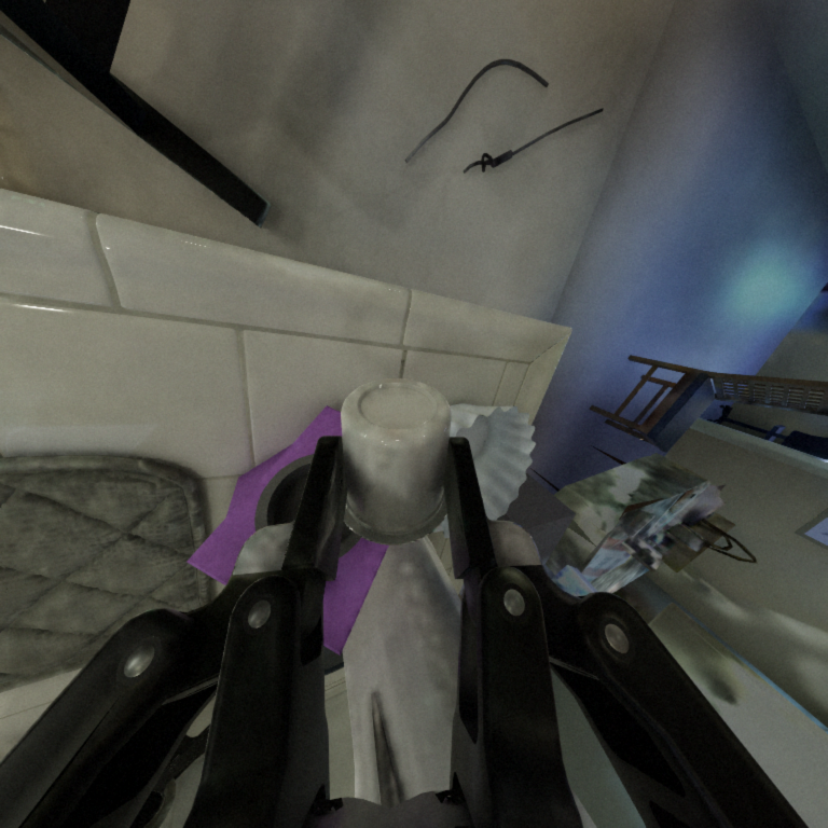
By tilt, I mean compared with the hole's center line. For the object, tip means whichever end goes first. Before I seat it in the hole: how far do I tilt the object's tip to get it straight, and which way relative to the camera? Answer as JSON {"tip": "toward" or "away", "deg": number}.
{"tip": "away", "deg": 16}
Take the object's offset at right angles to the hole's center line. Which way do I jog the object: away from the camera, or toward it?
away
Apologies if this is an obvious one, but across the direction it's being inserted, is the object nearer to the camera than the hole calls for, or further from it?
nearer
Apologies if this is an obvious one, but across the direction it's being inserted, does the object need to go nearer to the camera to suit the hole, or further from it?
further
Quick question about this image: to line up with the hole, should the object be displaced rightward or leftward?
It should be displaced leftward.
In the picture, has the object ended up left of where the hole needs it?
No
